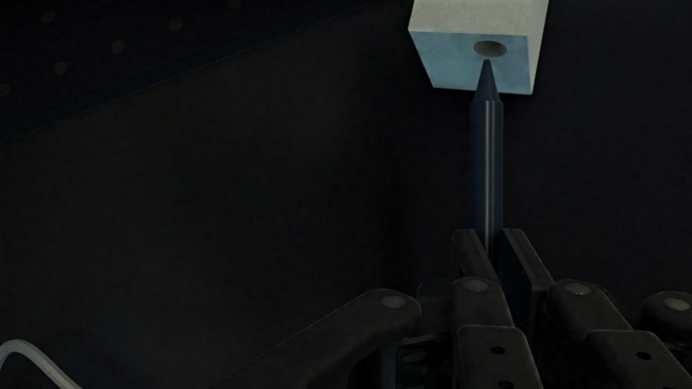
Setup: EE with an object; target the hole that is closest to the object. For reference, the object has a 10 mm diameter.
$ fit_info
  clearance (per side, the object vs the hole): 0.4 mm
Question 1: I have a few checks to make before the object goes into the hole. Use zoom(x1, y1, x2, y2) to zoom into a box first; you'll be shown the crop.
zoom(350, 0, 580, 230)
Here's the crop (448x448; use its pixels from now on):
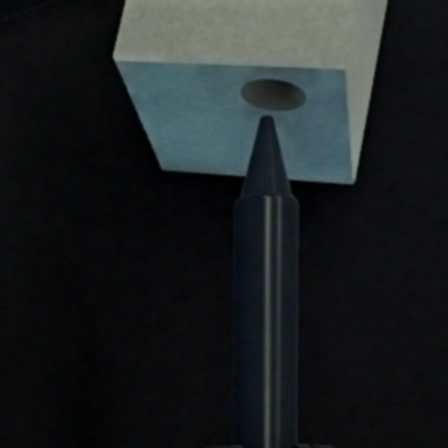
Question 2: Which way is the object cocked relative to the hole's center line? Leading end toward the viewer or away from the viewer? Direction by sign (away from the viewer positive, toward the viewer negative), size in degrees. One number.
-6
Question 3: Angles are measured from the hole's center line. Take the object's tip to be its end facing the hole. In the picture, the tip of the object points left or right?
left
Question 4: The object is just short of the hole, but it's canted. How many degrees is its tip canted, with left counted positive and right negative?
+10°
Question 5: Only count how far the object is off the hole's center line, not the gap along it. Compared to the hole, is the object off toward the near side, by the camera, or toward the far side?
Toward the near side, 6.3 mm.
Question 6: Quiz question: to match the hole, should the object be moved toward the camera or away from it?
Away from it
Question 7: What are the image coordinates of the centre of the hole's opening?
[272, 95]
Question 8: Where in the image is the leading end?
[266, 116]
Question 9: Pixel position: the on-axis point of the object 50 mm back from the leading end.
[264, 425]
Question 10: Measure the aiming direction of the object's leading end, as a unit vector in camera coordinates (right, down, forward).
[0.04, -0.99, 0.12]
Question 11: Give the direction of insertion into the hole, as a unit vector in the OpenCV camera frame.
[0.23, -0.95, 0.19]
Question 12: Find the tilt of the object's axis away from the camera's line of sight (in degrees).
70°
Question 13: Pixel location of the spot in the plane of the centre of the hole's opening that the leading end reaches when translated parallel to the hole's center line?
[274, 76]
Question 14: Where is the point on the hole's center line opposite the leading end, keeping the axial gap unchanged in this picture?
[265, 134]
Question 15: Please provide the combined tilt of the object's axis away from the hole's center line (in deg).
12°
